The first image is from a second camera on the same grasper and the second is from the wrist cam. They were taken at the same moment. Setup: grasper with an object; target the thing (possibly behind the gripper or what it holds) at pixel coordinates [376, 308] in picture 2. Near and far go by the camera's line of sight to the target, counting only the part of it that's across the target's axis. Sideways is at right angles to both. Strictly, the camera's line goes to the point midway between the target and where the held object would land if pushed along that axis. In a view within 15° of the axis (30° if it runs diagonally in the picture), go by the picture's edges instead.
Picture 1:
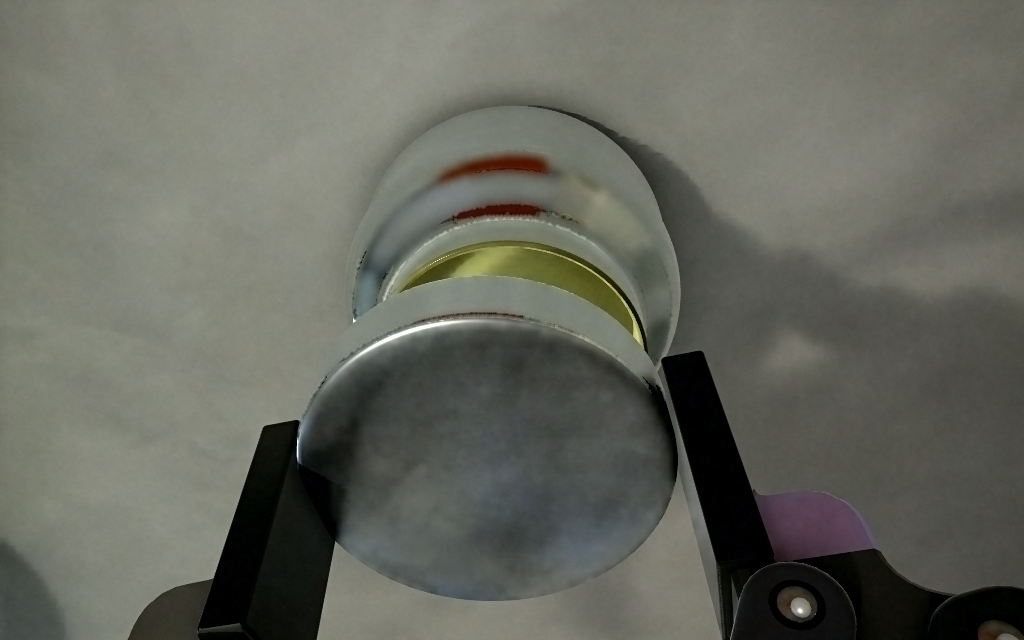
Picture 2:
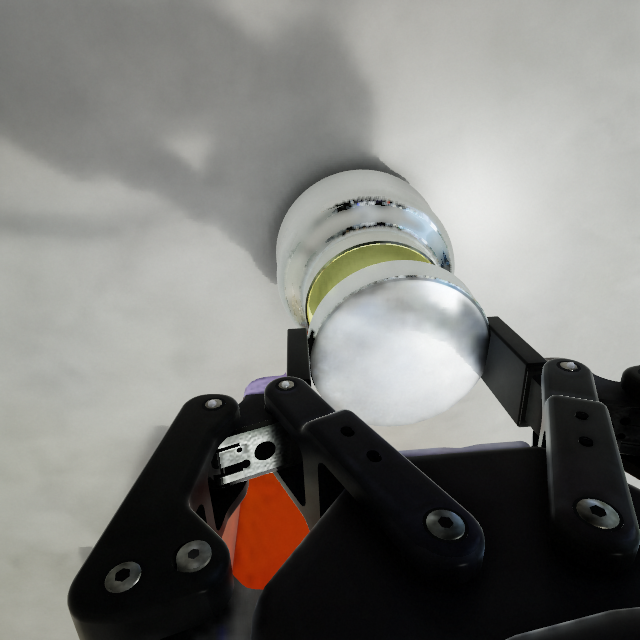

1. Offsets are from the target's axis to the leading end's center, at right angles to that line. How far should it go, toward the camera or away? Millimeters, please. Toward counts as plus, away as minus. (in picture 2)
+2.2 mm
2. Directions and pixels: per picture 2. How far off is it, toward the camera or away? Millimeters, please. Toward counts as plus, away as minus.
-2.2 mm
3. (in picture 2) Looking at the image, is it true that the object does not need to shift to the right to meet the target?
Yes
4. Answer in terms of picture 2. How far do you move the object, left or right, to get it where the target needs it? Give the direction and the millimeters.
2.3 mm left
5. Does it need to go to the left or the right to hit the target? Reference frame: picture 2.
left
